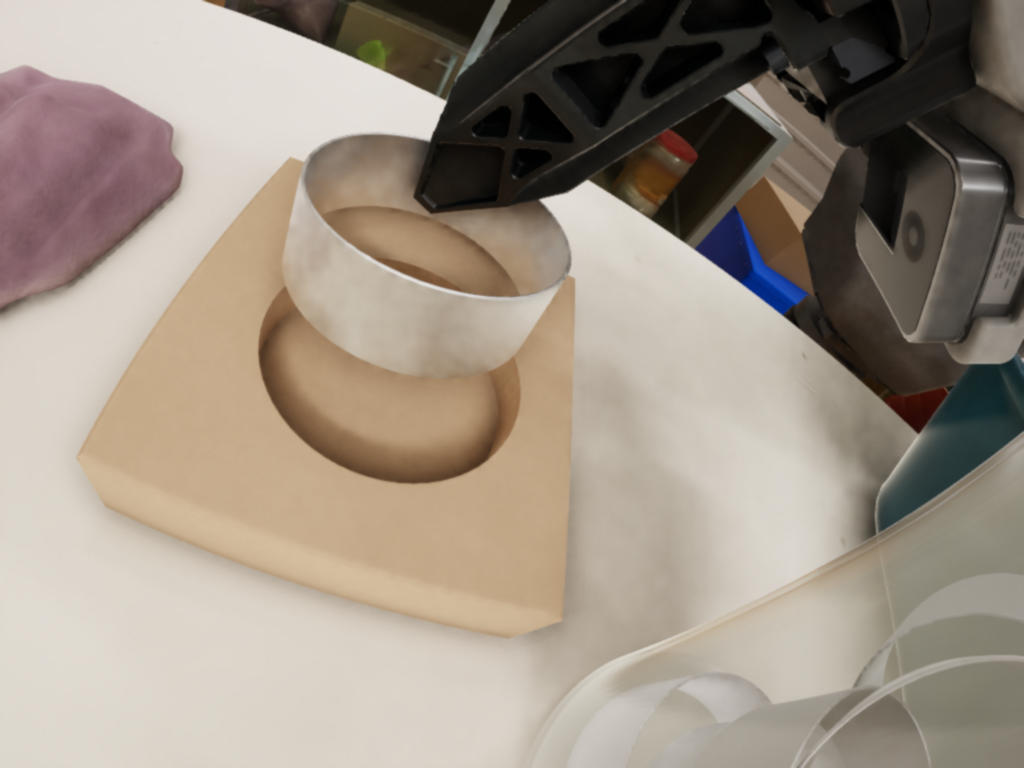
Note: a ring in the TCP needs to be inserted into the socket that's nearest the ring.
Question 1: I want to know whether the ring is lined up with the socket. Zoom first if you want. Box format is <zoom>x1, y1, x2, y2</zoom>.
<zoom>160, 30, 680, 550</zoom>
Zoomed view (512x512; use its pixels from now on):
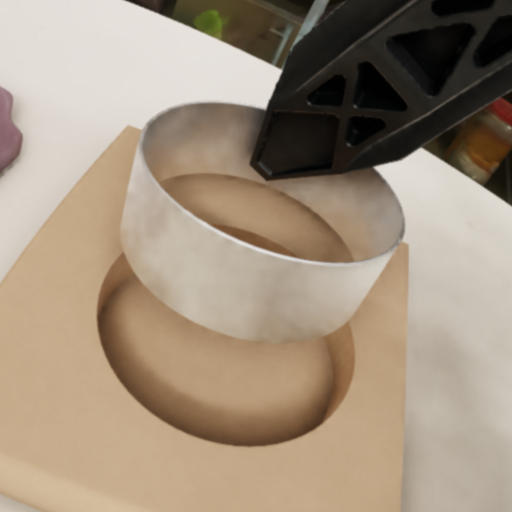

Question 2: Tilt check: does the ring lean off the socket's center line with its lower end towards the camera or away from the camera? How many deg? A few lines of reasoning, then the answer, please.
Lower end at (247, 244)
10 mm back along its center line: (264, 201)
If it were straight, that would be at (265, 205)
The difference has a component of 2.9 px away from the camera
At about 3.43 px/mm, that's 2.9 / 3.43 = 0.8 mm
Its back end leans asin(0.8 / 10) = 5° that way, so its lower end points towards the camera
So: towards, 5 degrees

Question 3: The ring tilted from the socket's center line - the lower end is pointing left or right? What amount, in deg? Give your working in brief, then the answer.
Lower end at (247, 244)
10 mm back along its center line: (264, 201)
If it were straight, that would be at (265, 205)
The difference has a component of 2.0 px left
At about 5.71 px/mm, that's 2.0 / 5.71 = 0.4 mm
Its back end leans asin(0.4 / 10) = 2° that way, so its lower end points right
So: right, 2 degrees

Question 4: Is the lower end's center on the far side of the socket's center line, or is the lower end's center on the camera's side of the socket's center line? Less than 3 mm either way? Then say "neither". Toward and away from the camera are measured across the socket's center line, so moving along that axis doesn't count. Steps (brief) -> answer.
Lower end at (247, 244), socket at (233, 319)
Gap along the axis ≈ 8.9 mm
Pushed straight in, it lands at (233, 275)
Its miss has a component of 40.4 px away from the camera
Scale that way ≈ 3.86 px/mm
Offset = 40.4 / 3.86 = 10.5 mm
So: far side

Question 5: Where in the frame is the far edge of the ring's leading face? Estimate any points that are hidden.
(276, 188)

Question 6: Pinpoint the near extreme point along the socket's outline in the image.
(186, 433)

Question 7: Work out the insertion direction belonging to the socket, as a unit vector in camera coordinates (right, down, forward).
[-0.44, 0.54, 0.71]

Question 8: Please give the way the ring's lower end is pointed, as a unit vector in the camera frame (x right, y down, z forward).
[-0.42, 0.62, 0.66]

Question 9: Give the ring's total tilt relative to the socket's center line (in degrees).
5 degrees
